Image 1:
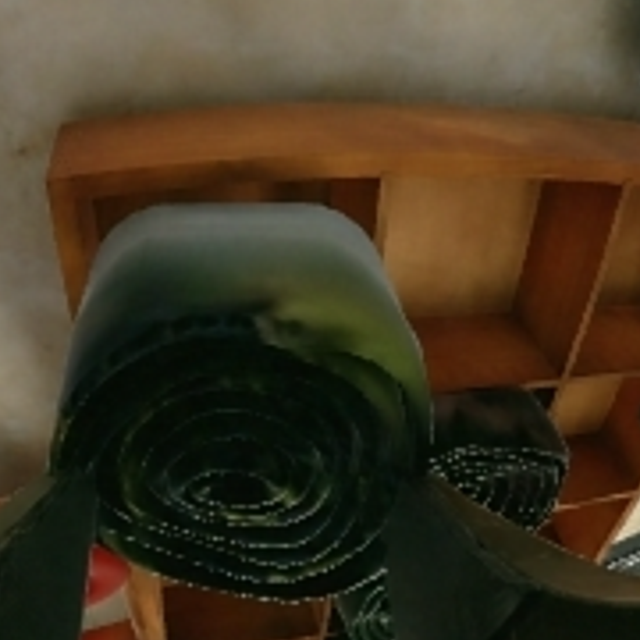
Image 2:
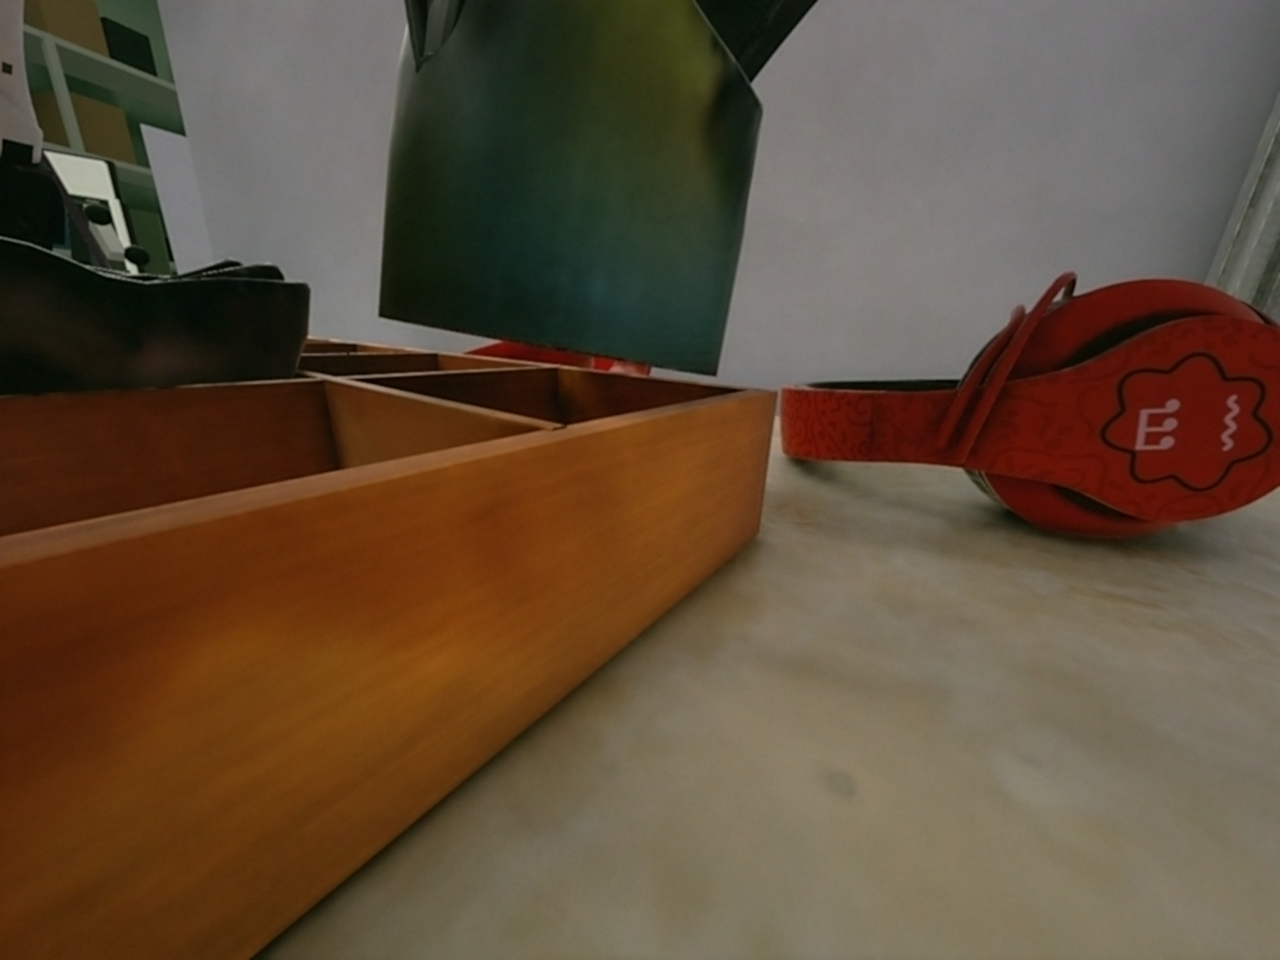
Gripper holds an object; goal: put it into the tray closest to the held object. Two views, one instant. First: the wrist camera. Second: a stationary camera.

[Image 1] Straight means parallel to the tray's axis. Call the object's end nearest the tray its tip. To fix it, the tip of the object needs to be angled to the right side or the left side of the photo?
It needs to be angled to the left side.

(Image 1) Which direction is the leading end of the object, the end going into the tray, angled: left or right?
right

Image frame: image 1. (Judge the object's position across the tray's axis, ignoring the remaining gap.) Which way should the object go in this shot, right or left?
It should go right.

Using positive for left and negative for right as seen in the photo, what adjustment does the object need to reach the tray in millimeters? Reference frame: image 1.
-0.8 mm

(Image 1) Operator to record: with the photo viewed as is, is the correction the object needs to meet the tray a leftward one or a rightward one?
Rightward

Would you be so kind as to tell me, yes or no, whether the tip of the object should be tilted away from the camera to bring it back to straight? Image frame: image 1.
No
